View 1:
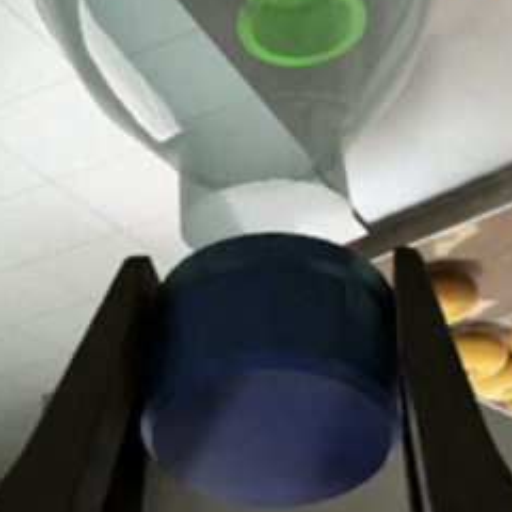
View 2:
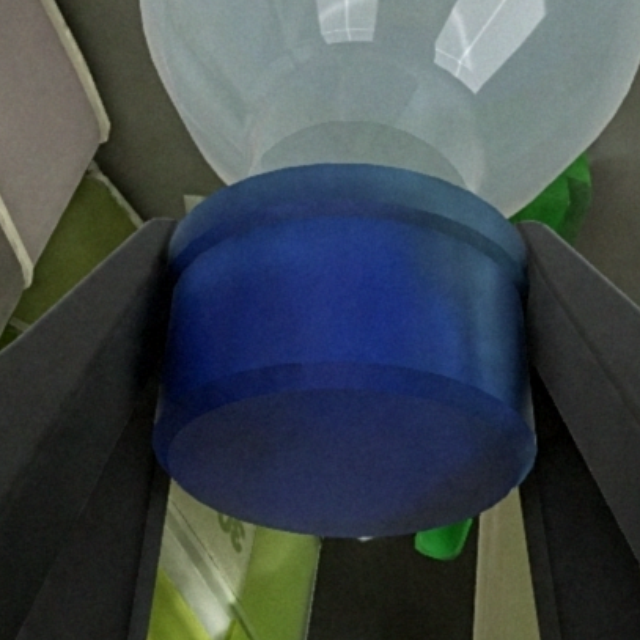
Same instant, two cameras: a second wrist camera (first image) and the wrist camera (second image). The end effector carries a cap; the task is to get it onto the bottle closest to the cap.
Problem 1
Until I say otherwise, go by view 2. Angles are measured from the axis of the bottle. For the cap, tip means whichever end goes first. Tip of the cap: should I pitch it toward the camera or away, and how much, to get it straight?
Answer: Away, 17°

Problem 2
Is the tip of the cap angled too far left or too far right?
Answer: Too far left

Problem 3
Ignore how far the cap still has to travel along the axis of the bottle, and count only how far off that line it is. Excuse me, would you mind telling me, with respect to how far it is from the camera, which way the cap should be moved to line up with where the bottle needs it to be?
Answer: Farther from the camera
